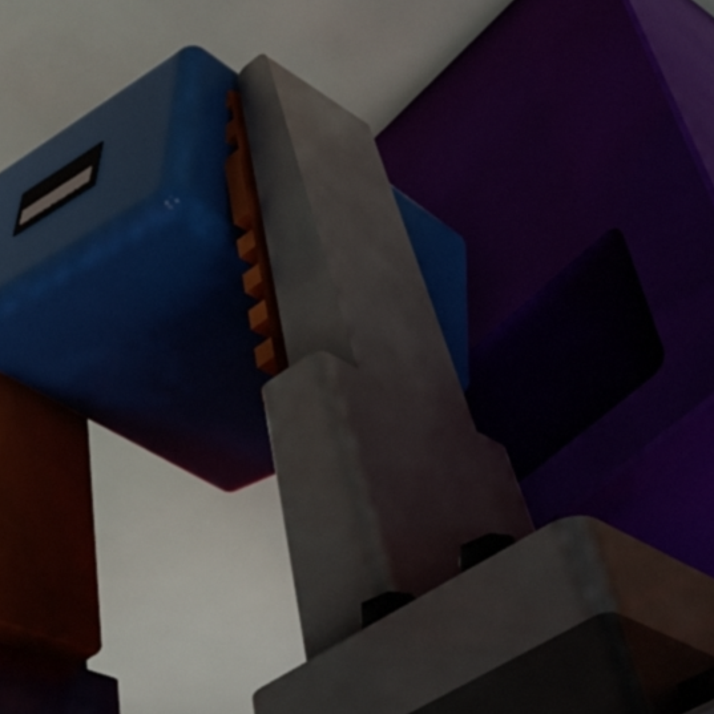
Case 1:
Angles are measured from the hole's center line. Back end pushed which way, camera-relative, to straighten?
Away from the camera.
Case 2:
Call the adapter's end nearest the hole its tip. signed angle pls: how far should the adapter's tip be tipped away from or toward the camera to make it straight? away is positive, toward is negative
-9°
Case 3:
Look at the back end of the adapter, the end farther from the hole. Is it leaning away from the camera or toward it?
Toward it
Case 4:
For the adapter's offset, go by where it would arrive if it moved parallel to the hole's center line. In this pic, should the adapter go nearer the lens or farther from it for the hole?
Nearer
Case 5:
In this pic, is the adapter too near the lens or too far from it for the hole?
Too far
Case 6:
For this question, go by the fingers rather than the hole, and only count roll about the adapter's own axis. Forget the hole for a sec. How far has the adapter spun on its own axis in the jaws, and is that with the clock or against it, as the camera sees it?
11 degrees with the clock
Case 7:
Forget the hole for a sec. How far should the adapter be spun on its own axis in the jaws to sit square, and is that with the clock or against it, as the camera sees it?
11 degrees against the clock
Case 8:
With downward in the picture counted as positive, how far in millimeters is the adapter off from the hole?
+7 mm
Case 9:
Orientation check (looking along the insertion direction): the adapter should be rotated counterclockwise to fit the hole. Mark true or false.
True
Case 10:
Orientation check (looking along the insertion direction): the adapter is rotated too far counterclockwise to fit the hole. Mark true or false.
False
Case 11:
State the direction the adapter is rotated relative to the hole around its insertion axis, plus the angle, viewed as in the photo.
clockwise, 14°
